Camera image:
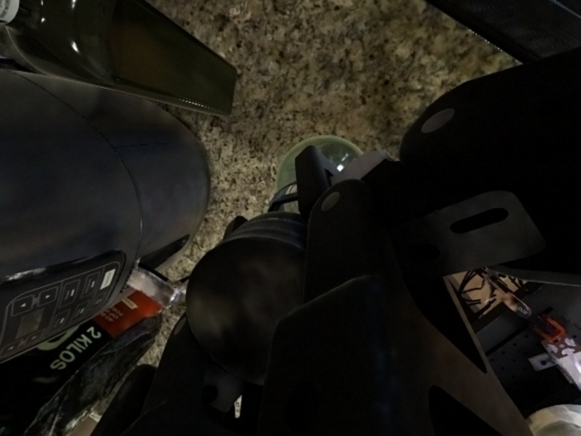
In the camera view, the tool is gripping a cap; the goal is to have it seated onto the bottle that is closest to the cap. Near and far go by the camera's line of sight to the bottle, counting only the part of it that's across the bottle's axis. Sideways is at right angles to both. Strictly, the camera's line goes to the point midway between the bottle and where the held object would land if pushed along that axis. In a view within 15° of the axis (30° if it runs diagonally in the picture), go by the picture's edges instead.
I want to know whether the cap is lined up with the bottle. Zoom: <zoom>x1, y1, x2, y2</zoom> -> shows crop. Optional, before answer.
<zoom>220, 110, 460, 350</zoom>
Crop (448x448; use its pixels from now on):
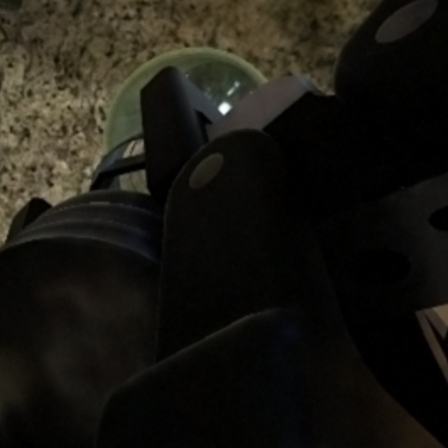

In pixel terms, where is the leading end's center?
(122, 301)

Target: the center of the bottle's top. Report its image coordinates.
(138, 224)

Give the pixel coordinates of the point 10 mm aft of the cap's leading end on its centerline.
(101, 344)

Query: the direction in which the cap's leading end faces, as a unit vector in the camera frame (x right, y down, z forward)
[0.20, -0.27, 0.94]

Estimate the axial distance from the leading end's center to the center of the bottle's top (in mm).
33 mm

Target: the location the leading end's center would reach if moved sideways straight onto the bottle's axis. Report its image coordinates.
(88, 299)

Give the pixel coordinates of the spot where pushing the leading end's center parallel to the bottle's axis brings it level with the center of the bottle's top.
(161, 225)

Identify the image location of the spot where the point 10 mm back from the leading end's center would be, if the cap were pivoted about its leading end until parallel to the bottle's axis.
(101, 343)

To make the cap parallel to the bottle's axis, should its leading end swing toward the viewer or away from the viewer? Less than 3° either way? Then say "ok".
ok

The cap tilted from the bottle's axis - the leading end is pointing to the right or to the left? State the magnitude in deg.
left, 1°

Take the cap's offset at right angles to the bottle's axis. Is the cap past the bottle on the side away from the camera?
No

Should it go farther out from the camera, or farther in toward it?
Farther out from the camera, 2 mm.
